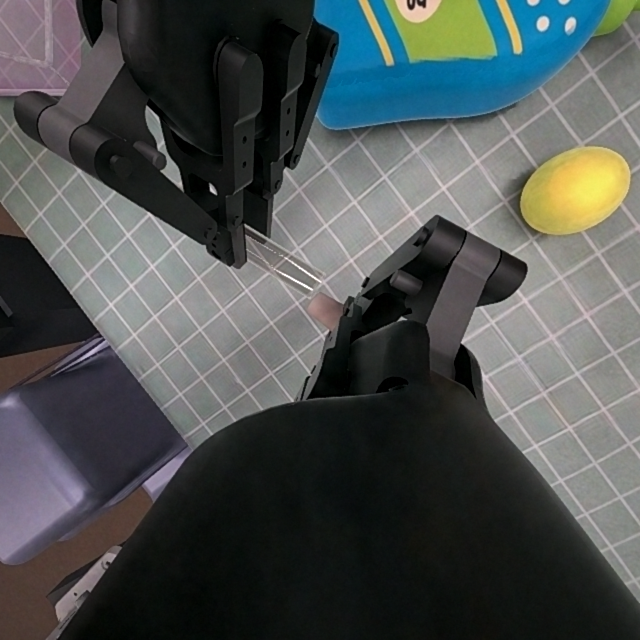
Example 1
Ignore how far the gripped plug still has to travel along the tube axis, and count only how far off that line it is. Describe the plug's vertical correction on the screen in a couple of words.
Move it up

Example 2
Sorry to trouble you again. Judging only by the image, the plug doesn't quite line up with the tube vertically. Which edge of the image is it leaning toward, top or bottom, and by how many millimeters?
Bottom, 9.5 mm

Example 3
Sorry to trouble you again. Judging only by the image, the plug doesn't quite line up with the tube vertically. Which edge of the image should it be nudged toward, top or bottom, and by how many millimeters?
Top, 9.5 mm
